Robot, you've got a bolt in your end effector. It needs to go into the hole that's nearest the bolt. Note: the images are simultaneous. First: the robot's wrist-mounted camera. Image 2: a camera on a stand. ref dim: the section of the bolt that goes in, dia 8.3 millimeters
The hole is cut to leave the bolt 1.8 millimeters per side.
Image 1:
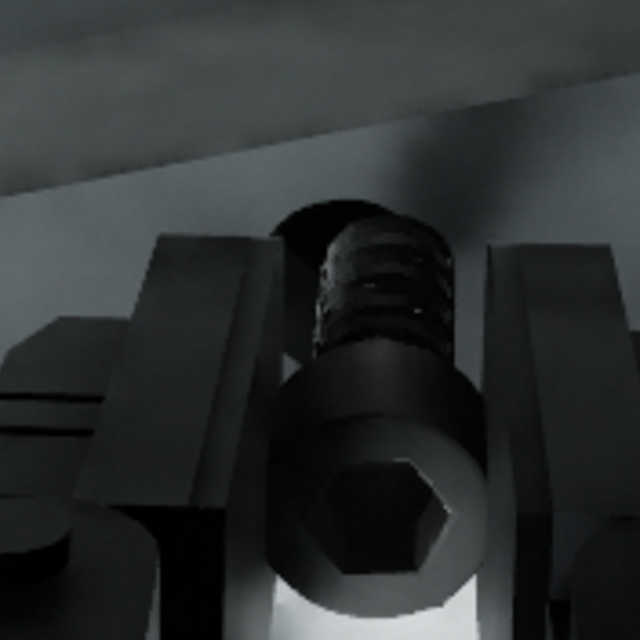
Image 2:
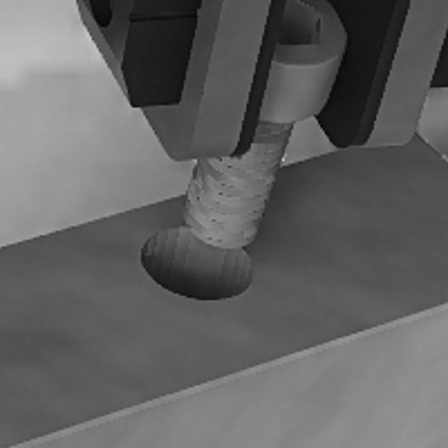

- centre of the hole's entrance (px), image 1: (345, 288)
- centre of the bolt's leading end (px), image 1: (388, 270)
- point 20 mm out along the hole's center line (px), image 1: (326, 413)
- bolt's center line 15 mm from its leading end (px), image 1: (381, 392)
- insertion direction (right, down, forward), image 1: [-0.01, -0.23, 0.97]
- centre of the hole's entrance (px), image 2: (198, 263)
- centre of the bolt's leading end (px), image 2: (219, 220)
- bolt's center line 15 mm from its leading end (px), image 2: (253, 117)
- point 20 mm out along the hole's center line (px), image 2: (231, 109)
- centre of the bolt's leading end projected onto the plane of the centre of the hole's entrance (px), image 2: (213, 245)
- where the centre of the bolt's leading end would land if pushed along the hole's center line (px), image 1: (390, 251)
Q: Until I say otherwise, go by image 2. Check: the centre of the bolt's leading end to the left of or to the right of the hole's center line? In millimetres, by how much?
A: 1.2 mm right
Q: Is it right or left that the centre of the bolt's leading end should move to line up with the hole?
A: left
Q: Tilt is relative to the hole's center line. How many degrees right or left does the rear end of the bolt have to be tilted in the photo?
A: 4° left.
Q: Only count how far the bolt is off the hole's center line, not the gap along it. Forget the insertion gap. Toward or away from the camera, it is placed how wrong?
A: Too far away from the camera
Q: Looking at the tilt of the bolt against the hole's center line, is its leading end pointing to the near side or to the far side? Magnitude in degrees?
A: 6 degrees to the far side
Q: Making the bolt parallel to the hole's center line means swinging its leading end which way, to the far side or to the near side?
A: near side
